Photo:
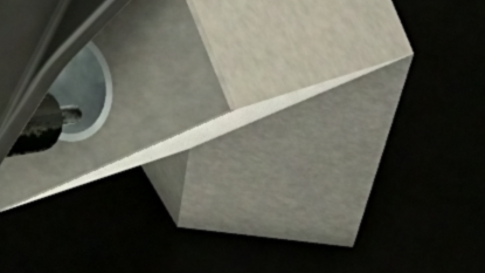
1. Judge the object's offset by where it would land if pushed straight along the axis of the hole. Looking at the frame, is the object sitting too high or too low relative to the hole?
Too low

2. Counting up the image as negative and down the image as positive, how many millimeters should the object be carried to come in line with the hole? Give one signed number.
-3.9 mm

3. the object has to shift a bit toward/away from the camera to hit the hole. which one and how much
away, 1.0 mm

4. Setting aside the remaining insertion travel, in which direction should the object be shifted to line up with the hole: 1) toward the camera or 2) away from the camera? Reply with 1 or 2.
2

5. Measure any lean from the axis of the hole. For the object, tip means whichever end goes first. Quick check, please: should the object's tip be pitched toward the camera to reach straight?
Yes

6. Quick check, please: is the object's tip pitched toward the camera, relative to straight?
No

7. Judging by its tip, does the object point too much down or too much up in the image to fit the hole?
down

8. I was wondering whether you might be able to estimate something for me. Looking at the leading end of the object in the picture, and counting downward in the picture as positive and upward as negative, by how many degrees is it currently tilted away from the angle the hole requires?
+4°
